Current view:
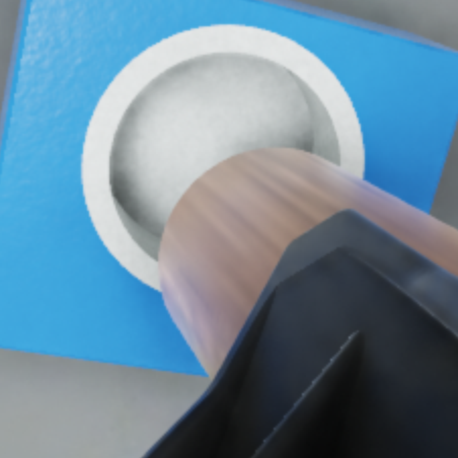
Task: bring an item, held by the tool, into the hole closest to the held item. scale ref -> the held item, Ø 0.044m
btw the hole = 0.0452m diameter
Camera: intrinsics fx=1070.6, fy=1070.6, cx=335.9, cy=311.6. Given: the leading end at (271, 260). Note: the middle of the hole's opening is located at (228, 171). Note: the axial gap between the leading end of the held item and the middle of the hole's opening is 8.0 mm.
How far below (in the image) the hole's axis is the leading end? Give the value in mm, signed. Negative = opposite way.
16.1
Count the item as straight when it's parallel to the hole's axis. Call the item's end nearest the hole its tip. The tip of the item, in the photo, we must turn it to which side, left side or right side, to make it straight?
right
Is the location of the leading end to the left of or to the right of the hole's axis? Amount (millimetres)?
Right, 6.4 mm
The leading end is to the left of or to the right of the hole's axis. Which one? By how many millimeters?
Right, 6.4 mm
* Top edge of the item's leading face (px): (266, 147)
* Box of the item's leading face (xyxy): [157, 146, 376, 367]
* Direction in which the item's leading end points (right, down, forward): [-0.33, -0.30, 0.89]
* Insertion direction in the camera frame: [-0.27, -0.36, 0.89]
